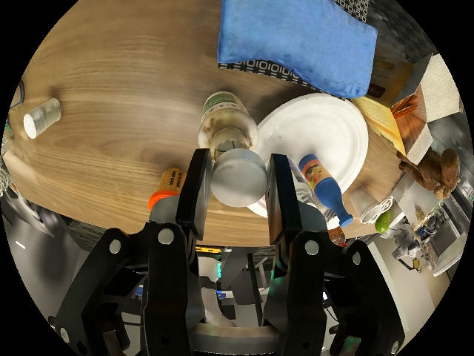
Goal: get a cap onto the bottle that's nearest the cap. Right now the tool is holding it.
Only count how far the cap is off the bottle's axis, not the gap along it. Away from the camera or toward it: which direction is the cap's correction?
Toward the camera.
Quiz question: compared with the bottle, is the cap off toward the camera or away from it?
Away from it
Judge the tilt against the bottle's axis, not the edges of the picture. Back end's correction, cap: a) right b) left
a
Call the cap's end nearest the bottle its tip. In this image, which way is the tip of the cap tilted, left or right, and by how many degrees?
Right, 8 degrees
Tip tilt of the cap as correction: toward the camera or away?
As correction, the tip should be tilted 10° toward the camera.
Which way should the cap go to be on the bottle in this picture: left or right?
left
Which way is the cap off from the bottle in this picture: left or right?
right
